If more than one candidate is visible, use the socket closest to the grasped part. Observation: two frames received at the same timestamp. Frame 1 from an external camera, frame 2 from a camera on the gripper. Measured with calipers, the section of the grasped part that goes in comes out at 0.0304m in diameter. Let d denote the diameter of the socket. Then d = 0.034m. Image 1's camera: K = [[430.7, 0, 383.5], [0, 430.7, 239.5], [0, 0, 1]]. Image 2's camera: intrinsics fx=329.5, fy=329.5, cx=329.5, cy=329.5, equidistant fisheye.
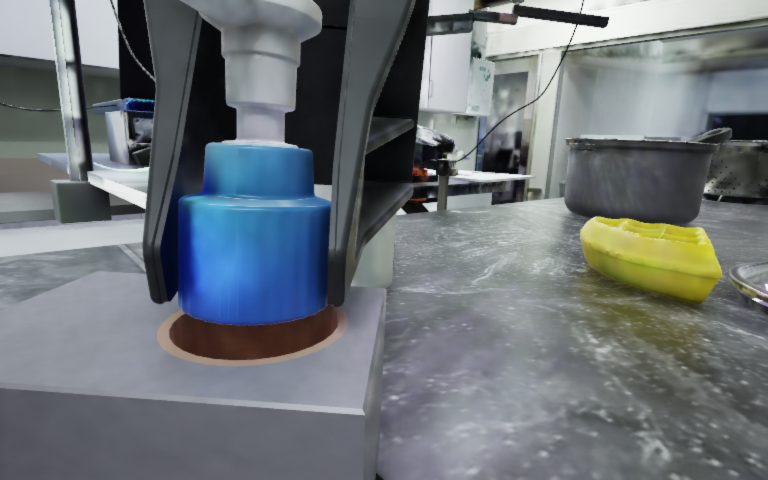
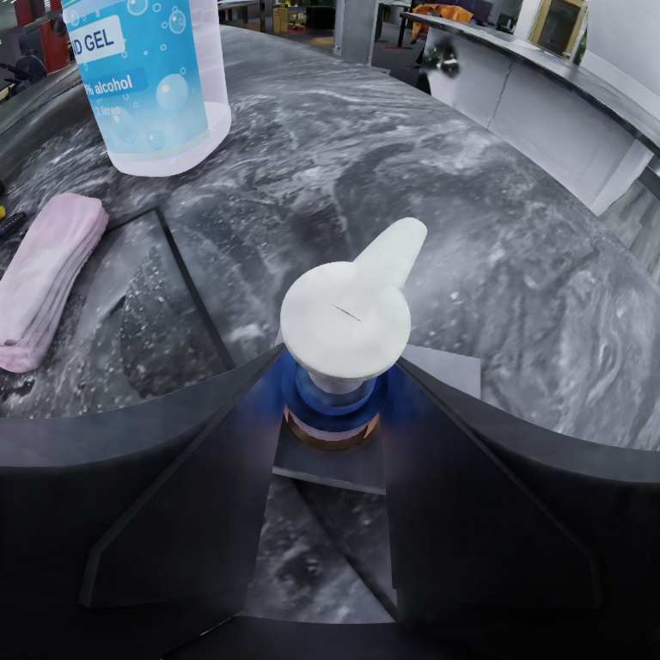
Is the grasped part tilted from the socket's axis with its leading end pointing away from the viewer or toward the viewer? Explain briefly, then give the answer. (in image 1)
Leading end at (258,300)
50 mm back along its center line: (260,47)
If it were straight, that would be at (252,44)
The difference has a component of 2.4 px away from the viewer
At about 1.07 px/mm, that's 2.4 / 1.07 = 2.2 mm
Its upper end leans asin(2.2 / 50) = 3° that way, so its leading end points toward the viewer
=> toward

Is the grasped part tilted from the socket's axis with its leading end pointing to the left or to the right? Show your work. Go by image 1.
Leading end at (258,300)
50 mm back along its center line: (260,47)
If it were straight, that would be at (252,44)
The difference has a component of 7.7 px to the right
At about 5.6 px/mm, that's 7.7 / 5.6 = 1.4 mm
Its upper end leans asin(1.4 / 50) = 2° that way, so its leading end points to the left
=> left
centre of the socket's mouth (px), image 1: (258,321)
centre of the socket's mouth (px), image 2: (332,401)
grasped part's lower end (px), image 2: (332,396)
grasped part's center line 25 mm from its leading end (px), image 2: (336,372)
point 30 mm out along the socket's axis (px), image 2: (339,368)
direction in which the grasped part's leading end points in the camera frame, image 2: [-0.04, 0.44, 0.90]
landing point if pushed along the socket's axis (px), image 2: (331,400)
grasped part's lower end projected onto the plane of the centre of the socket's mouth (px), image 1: (259,321)

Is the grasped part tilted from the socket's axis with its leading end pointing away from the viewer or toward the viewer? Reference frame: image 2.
away

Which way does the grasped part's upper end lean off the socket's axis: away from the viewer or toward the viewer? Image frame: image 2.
toward
